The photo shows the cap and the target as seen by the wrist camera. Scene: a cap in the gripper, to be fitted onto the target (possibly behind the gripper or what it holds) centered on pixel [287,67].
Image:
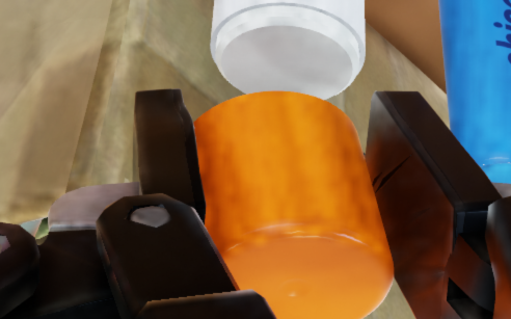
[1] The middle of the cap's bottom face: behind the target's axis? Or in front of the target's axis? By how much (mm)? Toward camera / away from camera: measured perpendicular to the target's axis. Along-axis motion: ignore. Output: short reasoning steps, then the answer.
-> Leading end at [268, 151], target at [287, 67]
Gap along the axis ≈ 15.0 mm
Pushed straight on, it lands at [272, 74]
Its miss has a component of 7.9 px away from the viewer
Scale that way ≈ 3.8 px/mm
Offset = 7.9 / 3.8 = 2.1 mm
So: behind, 2.1 mm

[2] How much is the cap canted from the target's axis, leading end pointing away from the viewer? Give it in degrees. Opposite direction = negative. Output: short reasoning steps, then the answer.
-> If it were straight, the cap would be seen about 56° from end-on
It's seen about 49° from end-on
Its tail end leans 56 - 49 = 7° toward the viewer, so its leading end points away from the viewer
So: 7

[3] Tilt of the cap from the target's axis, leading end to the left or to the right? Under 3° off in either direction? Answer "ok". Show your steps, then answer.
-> Leading end at [268, 151]
20 mm back along its center line: [285, 258]
If it were straight, that would be at [260, 268]
The difference has a component of 24.2 px to the right
At about 7.17 px/mm, that's 24.2 / 7.17 = 3.4 mm
Its tail end leans asin(3.4 / 20) = 10° that way, so its leading end points to the left
So: left
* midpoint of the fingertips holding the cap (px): [269, 149]
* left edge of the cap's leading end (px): [177, 156]
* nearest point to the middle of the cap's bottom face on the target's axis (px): [283, 145]
